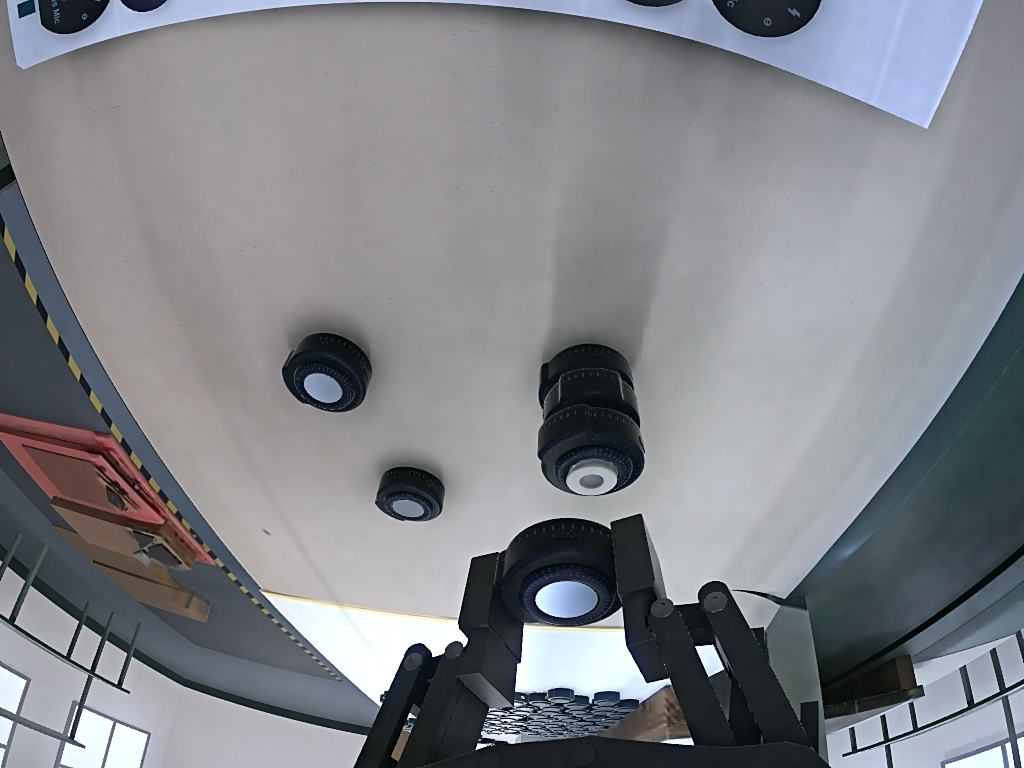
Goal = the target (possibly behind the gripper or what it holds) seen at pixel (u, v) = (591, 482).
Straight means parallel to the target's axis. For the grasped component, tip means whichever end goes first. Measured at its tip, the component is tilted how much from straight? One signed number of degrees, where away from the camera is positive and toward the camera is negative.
+15°

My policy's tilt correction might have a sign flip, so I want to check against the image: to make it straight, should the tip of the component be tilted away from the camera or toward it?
The tip should be tilted toward the camera.

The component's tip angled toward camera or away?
away

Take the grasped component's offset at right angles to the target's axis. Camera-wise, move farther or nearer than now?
Farther

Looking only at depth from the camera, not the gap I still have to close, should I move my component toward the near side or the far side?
Toward the far side.

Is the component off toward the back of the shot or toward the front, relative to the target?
Toward the front

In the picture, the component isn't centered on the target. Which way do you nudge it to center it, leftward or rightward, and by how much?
Rightward, 7.5 mm
